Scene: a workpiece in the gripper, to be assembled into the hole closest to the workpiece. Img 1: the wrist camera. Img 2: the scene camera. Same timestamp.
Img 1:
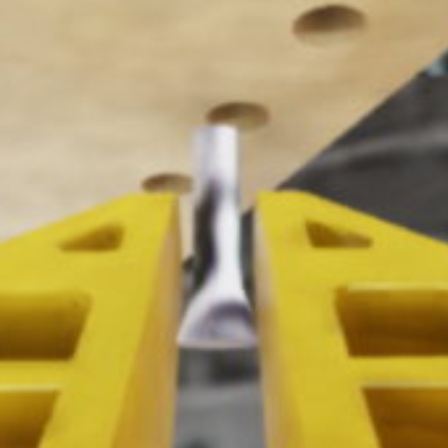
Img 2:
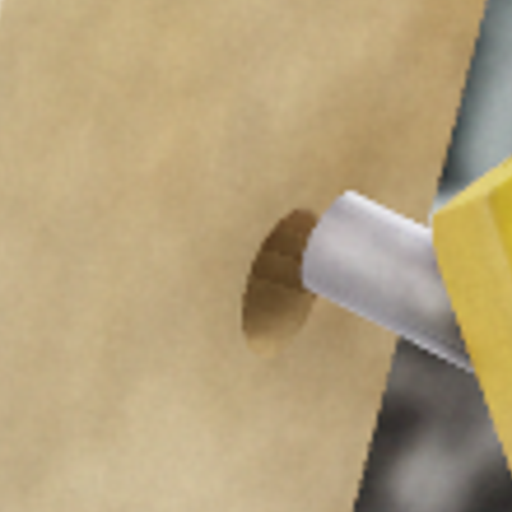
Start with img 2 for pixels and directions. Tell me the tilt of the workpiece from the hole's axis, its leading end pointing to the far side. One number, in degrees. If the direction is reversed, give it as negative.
-3.8
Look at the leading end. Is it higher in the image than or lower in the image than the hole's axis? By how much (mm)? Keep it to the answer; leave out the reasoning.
2.7 mm higher
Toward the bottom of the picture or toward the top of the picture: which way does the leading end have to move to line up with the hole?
down
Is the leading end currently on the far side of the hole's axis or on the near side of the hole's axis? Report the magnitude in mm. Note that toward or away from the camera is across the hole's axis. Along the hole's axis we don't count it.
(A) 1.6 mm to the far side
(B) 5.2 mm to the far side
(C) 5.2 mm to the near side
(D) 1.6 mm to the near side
C
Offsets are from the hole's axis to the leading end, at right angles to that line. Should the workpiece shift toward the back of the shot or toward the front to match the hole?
Toward the back
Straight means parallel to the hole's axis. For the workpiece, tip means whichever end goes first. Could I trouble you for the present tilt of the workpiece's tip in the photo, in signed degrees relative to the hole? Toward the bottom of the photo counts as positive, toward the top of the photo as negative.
-7.1°
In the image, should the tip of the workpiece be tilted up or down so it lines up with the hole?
down
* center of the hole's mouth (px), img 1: (238,117)
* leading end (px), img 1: (215,132)
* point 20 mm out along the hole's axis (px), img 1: (245,288)
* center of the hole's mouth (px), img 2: (284,283)
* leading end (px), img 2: (331,240)
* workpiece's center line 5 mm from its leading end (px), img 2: (416,283)
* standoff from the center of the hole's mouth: 4.4 mm
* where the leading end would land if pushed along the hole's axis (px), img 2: (256,215)
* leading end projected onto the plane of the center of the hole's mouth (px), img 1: (214,97)
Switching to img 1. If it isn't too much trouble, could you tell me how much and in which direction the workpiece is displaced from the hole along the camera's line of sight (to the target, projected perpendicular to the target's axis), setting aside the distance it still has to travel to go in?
5.2 mm toward the camera
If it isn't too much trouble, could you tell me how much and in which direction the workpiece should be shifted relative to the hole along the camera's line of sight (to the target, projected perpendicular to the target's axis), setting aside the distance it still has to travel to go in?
5.2 mm away from the camera
